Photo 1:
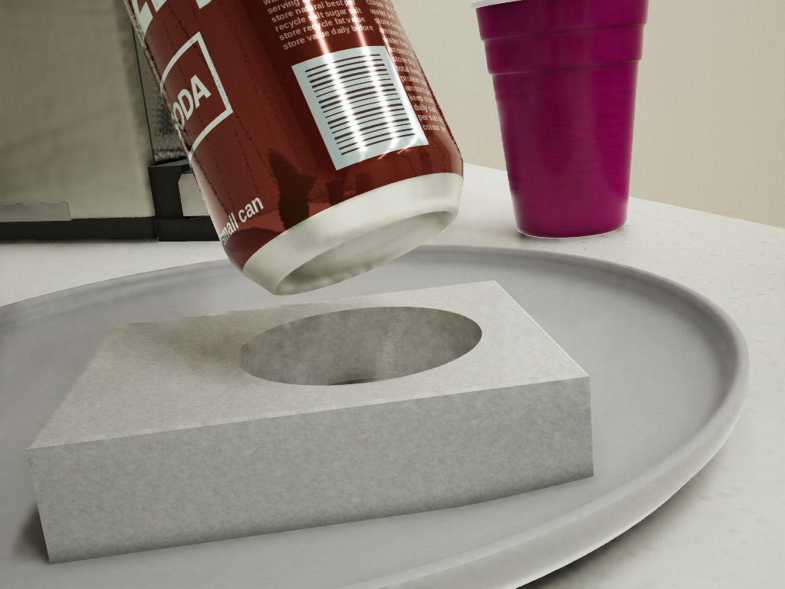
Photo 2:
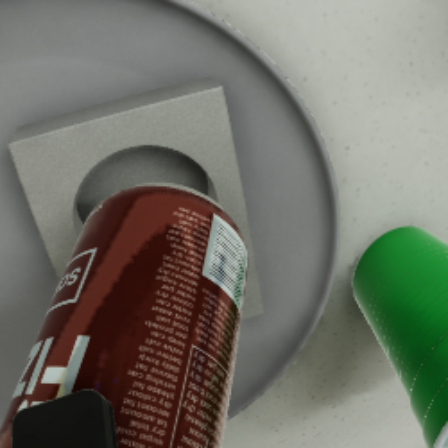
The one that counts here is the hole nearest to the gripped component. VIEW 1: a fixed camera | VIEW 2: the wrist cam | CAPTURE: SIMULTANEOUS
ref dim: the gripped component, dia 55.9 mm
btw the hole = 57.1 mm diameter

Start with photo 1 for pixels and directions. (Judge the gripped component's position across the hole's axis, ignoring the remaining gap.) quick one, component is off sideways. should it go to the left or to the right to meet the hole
to the left

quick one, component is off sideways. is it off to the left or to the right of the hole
to the right

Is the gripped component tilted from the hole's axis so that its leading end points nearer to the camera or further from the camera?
Nearer

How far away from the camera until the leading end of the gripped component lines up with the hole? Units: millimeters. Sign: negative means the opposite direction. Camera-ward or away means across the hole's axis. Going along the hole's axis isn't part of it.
+7

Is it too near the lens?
Yes

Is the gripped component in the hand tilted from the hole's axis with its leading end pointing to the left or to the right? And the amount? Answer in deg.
17° right

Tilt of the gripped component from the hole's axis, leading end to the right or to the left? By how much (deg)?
17° right

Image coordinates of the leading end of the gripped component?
[365, 254]

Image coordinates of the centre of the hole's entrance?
[359, 340]

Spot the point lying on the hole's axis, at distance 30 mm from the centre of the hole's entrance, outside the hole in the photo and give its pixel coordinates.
[345, 213]

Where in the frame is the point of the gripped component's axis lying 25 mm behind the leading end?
[321, 153]

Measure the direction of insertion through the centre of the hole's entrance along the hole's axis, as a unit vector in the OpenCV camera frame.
[0.09, 0.96, 0.25]

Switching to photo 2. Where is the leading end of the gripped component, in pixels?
[170, 229]

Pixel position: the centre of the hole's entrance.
[146, 215]

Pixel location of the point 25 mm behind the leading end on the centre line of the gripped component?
[154, 287]

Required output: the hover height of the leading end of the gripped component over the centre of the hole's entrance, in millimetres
22

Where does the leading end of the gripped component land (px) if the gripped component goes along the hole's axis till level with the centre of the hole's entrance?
[163, 203]

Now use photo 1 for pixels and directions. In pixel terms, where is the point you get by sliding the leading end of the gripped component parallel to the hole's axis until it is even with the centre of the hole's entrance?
[375, 348]

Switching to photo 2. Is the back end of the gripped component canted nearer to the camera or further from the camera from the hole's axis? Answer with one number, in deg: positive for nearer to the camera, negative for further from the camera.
-18

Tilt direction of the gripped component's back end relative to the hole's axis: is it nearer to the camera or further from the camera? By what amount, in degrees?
18° further
